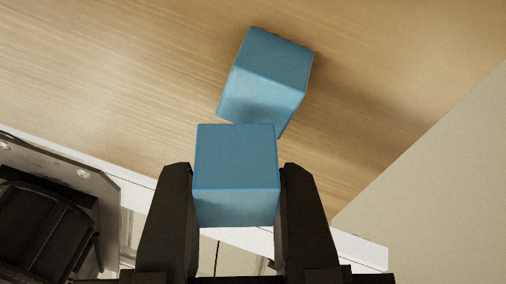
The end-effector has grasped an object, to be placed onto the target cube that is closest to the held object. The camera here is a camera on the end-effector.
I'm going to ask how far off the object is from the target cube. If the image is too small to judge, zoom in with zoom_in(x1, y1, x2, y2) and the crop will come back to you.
zoom_in(130, 30, 350, 250)
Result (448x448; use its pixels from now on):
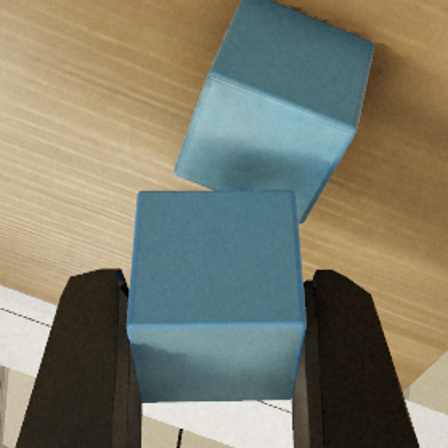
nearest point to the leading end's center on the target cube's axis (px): (241, 208)
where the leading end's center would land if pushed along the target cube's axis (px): (234, 184)
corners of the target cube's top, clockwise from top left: (204, 71), (359, 131), (302, 227), (170, 178)
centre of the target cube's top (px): (257, 156)
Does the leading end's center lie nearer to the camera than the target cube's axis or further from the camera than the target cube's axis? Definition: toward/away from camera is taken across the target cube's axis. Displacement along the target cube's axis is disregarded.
further
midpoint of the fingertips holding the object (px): (217, 280)
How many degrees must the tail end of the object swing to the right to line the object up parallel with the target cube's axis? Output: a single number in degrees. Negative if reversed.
-15
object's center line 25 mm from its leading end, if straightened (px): (180, 343)
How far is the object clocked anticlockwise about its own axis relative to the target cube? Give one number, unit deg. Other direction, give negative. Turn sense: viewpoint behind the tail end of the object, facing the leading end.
+15
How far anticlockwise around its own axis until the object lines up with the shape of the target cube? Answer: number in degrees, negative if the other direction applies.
-15
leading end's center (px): (216, 235)
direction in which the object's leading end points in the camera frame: [-0.03, -0.79, 0.62]
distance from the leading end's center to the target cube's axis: 10.3 mm
